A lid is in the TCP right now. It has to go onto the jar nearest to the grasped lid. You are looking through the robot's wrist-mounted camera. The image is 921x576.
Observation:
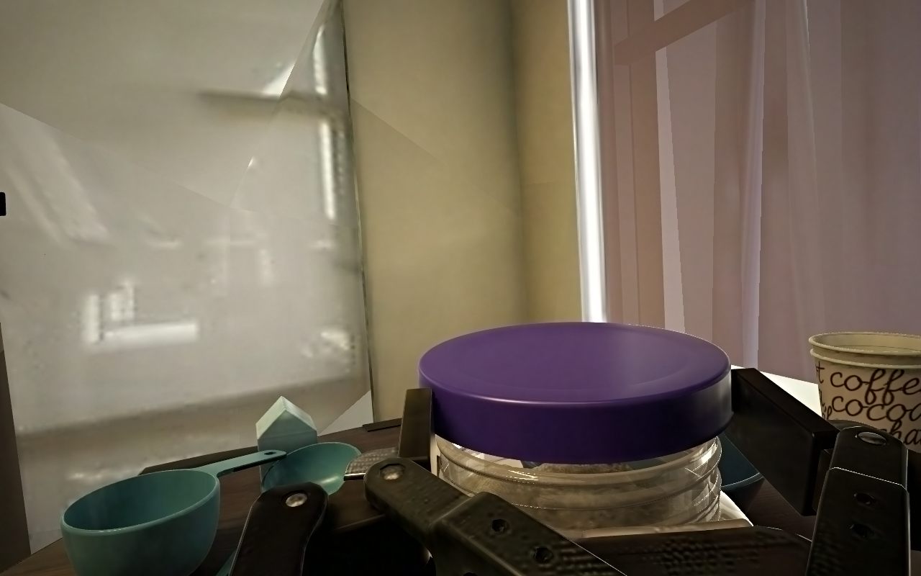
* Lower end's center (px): x=567, y=396
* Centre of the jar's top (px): x=572, y=419
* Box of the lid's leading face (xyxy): [418, 357, 733, 464]
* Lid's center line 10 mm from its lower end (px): x=566, y=365
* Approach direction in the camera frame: [0.05, 1.00, 0.07]
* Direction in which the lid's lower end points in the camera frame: [0.06, 0.99, 0.14]
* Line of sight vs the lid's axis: 71°
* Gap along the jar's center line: 8 mm
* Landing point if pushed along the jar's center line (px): x=568, y=420

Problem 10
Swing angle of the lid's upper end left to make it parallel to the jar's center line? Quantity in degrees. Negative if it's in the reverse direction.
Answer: 0

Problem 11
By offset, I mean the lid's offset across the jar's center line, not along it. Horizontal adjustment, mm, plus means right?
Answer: 1 mm

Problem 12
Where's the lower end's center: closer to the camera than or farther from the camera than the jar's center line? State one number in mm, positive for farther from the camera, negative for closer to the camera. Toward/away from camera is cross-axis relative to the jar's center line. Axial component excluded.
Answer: -1

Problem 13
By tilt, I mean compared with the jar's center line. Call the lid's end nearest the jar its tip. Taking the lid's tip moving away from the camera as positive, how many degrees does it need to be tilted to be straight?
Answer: -4°

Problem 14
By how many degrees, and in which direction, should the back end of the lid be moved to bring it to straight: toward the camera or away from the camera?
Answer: 4°, away from the camera
